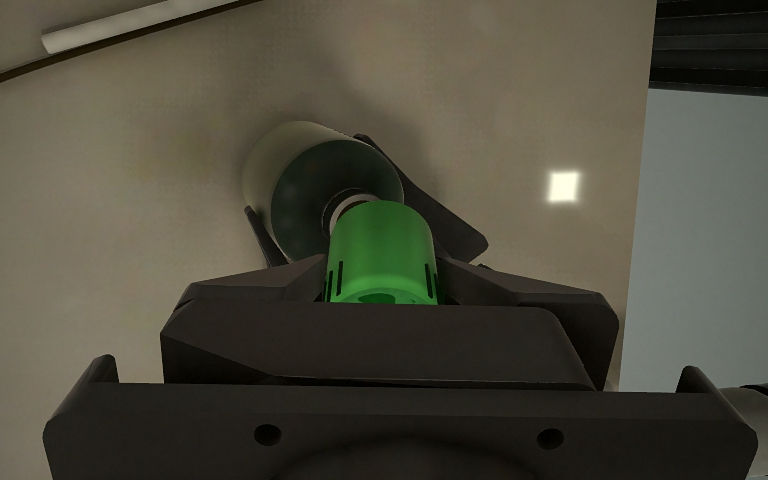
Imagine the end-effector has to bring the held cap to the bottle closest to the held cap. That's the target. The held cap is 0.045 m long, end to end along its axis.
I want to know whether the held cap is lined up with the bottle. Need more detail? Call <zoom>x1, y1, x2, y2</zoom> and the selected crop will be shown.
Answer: <zoom>300, 150, 520, 370</zoom>
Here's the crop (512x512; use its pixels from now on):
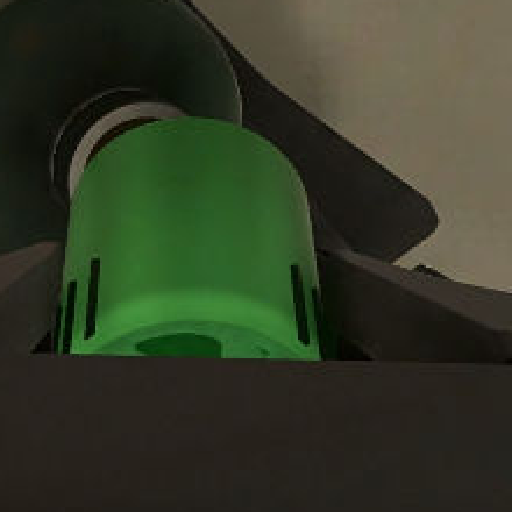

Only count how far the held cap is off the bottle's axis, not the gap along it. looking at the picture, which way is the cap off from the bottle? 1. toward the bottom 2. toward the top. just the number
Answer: 1

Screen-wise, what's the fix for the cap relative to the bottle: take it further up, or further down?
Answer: Take it further up on the screen.

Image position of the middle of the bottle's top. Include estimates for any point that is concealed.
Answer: [143, 178]

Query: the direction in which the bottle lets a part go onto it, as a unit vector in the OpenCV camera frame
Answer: [-0.38, -0.29, 0.88]

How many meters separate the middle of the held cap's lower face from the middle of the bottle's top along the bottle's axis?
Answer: 0.0201 m

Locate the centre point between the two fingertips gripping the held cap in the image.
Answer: [192, 290]

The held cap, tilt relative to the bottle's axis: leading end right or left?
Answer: Right

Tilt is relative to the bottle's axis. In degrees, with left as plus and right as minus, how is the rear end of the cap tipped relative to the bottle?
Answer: +21°

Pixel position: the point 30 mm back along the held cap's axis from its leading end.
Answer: [191, 345]

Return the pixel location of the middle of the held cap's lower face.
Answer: [189, 217]

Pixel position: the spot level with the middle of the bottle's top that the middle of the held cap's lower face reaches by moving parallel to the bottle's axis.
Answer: [144, 182]

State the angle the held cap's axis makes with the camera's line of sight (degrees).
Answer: 35°

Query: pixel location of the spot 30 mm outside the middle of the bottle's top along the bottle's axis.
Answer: [213, 232]

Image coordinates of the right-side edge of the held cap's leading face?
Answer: [306, 228]

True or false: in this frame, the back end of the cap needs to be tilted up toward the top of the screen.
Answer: True

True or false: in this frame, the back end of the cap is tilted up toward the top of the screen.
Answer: False

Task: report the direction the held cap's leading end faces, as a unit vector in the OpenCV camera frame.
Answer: [-0.01, -0.57, 0.82]

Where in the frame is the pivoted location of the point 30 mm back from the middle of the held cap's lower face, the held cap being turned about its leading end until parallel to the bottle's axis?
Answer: [273, 282]
